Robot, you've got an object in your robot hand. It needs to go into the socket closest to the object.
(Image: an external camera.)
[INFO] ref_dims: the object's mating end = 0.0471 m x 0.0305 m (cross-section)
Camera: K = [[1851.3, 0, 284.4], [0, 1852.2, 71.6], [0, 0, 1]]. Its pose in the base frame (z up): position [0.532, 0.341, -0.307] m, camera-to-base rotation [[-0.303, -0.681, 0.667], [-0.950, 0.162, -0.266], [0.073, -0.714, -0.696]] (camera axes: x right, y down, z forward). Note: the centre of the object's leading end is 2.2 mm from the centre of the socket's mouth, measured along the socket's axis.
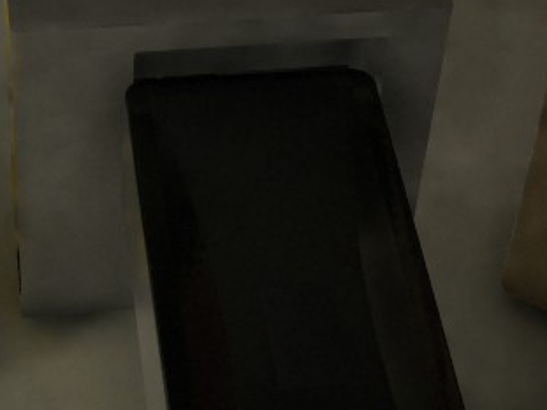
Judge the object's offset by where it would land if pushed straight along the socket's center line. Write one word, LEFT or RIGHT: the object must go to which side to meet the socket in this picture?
RIGHT
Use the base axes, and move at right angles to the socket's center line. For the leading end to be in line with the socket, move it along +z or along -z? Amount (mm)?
+z, 4.5 mm
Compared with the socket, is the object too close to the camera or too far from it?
Too far
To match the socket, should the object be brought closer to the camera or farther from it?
Closer
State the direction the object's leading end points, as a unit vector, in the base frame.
[0.99, -0.15, -0.02]
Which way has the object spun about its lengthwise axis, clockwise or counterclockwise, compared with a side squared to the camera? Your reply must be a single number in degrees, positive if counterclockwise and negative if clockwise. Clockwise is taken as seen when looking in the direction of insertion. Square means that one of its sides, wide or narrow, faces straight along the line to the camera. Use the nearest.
-11
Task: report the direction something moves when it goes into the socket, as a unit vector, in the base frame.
[0.99, -0.14, 0.00]
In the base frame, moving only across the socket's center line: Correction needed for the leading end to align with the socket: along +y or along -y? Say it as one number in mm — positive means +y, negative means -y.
-2.8
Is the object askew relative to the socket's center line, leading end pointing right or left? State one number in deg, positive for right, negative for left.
0
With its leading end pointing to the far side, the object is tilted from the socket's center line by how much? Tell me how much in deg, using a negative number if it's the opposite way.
1
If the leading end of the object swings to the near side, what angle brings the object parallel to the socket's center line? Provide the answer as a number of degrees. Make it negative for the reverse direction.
1
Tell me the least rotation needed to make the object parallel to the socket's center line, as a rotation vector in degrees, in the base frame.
[0, -1, 1]
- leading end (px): (243, 129)
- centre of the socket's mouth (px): (257, 103)
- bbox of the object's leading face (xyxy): [124, 65, 366, 191]
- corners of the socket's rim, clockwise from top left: (132, 52), (389, 36), (372, 151), (130, 168)
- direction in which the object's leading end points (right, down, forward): [-0.15, -0.69, 0.71]
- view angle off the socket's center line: 47 deg
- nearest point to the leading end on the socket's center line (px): (259, 112)
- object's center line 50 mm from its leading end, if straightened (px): (286, 339)
